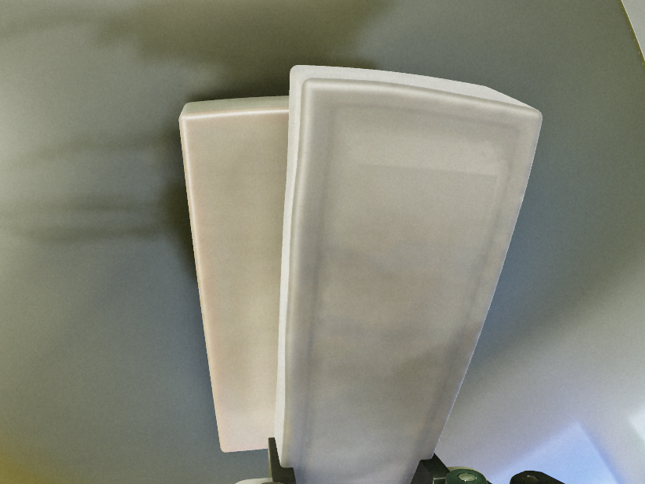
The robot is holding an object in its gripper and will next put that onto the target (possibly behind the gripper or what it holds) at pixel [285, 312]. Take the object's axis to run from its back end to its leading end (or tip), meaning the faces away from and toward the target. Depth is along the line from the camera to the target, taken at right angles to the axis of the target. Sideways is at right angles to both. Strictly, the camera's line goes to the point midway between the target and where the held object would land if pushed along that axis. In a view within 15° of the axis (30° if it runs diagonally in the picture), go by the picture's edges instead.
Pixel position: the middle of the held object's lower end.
(363, 305)
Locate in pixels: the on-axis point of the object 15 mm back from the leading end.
(375, 338)
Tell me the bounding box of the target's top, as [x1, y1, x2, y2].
[176, 105, 378, 454]
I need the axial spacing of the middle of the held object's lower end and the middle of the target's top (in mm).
11.4 mm
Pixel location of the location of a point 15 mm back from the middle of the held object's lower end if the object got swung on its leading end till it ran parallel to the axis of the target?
(378, 335)
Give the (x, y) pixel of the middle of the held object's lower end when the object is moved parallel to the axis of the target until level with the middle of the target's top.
(353, 286)
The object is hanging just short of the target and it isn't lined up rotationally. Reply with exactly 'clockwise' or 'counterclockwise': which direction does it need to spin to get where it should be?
counterclockwise
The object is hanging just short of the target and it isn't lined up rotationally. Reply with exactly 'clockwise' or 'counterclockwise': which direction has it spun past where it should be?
clockwise
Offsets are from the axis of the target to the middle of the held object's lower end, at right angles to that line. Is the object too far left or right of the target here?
right
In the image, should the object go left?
Yes
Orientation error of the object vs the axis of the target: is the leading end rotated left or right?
right
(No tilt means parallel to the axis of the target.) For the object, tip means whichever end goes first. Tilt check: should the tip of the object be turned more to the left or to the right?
left
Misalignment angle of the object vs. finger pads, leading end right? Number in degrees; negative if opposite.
0
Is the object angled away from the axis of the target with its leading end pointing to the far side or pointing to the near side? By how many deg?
near side, 2 degrees
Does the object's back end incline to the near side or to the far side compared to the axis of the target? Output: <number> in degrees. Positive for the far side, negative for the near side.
2
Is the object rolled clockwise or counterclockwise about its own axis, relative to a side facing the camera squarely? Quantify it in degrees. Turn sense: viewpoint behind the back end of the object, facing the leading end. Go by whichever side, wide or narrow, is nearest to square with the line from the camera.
clockwise, 25 degrees
